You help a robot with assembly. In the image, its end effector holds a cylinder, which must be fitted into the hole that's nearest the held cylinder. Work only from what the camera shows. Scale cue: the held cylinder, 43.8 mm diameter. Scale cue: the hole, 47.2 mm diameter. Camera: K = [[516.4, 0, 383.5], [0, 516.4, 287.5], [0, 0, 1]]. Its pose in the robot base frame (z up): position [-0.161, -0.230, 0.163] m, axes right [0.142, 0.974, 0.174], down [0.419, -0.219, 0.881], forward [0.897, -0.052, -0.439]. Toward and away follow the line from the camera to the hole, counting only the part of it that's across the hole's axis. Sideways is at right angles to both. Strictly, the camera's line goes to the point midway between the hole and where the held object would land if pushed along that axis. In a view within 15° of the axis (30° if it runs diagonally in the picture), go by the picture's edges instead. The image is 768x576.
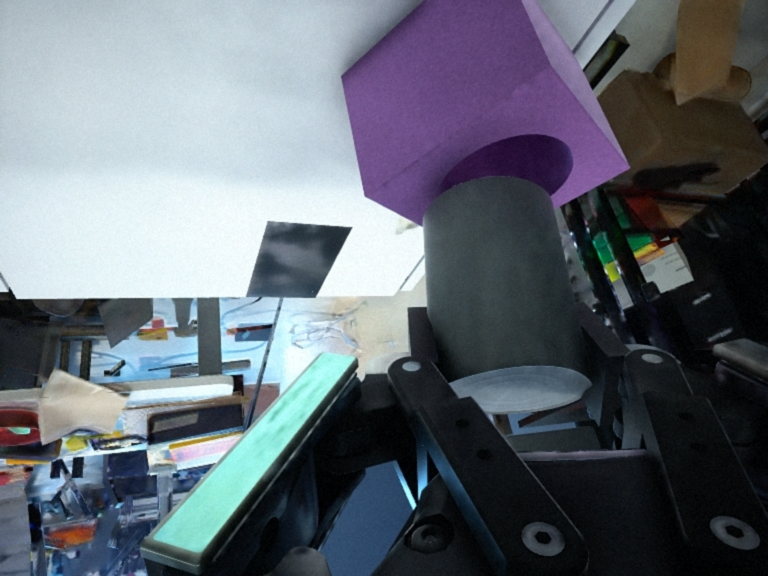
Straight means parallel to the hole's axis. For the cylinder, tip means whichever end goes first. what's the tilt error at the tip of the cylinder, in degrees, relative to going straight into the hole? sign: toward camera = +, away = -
-6°
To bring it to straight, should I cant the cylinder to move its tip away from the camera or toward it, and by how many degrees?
Tip toward the camera, 6°
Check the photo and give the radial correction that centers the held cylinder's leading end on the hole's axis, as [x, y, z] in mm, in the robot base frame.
[-0.7, 9.4, 0.0]
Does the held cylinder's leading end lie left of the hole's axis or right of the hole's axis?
Left
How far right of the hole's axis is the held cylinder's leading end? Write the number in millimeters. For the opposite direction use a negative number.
-9
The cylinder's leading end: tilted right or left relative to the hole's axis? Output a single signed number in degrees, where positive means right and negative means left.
7
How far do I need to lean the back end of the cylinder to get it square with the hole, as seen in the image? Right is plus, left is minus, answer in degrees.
7°
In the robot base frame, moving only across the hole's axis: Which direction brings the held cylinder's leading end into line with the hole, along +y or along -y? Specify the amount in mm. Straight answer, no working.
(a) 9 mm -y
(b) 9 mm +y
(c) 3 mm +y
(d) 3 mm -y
b
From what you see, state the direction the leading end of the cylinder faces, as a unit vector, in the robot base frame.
[0.08, 0.15, -0.99]
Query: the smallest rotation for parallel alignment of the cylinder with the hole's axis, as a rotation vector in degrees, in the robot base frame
[-9, 5, 0]
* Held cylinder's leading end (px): (486, 217)
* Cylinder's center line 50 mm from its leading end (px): (506, 353)
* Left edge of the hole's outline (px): (439, 207)
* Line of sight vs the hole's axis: 57°
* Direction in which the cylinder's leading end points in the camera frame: [-0.02, -0.87, 0.50]
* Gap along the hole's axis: 12 mm
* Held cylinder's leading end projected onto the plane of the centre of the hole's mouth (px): (478, 190)
